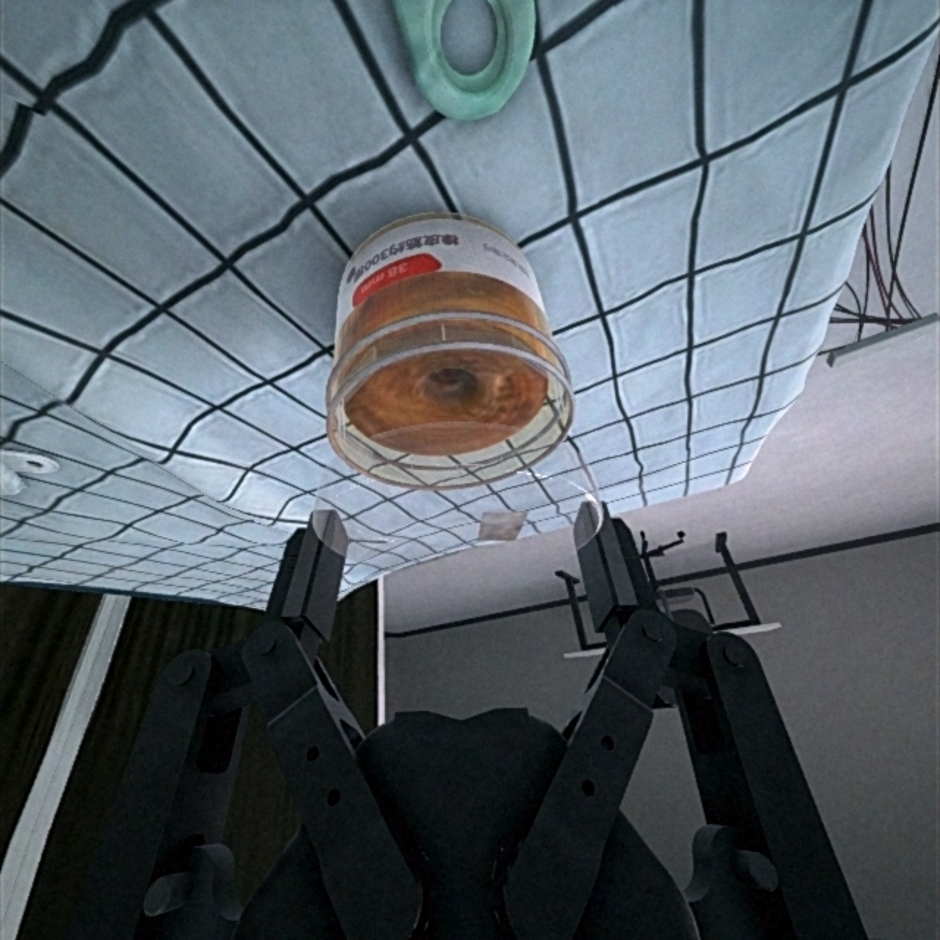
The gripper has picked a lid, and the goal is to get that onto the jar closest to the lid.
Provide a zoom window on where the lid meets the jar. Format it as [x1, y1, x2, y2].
[220, 190, 690, 660]
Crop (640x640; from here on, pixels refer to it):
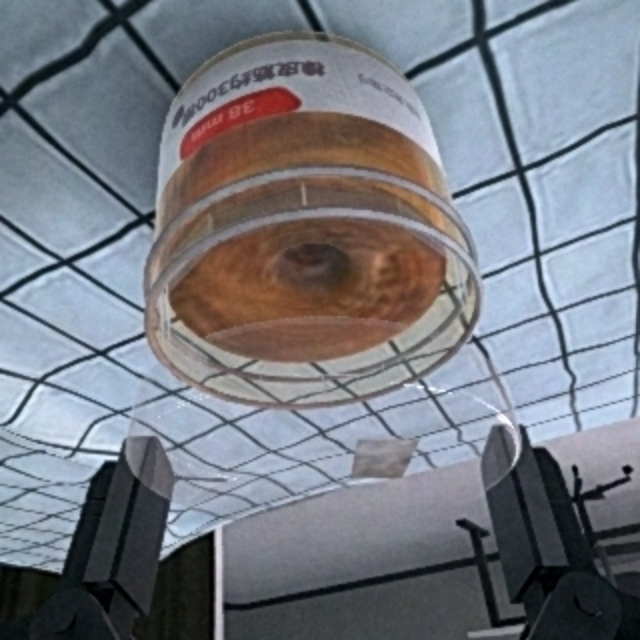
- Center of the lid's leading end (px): [325, 427]
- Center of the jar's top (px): [319, 337]
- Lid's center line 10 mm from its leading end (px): [325, 466]
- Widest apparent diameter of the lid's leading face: 377 px
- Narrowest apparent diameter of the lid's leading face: 172 px
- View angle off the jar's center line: 56°
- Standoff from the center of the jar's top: 23 mm
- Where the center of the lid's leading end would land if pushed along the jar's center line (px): [316, 345]
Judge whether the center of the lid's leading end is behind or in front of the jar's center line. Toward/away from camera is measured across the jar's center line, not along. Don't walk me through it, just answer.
Behind
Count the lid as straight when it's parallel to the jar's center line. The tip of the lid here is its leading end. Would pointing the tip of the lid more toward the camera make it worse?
No
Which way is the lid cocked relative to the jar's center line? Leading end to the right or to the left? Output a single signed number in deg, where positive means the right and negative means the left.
+5
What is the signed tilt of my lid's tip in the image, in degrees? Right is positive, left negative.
5°
